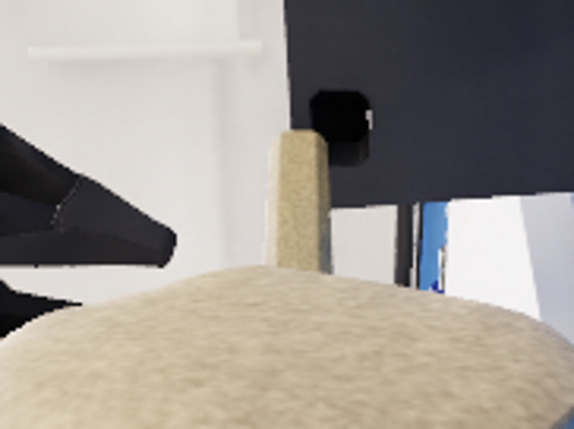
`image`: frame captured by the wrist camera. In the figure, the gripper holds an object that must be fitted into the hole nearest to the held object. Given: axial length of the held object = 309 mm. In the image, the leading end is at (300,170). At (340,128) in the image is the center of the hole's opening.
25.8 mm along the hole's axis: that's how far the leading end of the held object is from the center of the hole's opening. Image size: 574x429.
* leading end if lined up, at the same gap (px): (343,191)
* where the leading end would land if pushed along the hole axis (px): (298,108)
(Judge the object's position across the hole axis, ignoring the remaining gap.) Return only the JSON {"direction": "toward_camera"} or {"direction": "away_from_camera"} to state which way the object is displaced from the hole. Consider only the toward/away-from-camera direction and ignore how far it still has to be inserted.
{"direction": "toward_camera"}
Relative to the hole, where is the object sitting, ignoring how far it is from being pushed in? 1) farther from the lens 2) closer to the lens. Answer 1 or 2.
2
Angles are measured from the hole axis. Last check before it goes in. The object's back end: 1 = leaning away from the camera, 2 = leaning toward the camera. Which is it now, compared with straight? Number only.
2
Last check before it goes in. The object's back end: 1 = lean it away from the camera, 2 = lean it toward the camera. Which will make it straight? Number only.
1
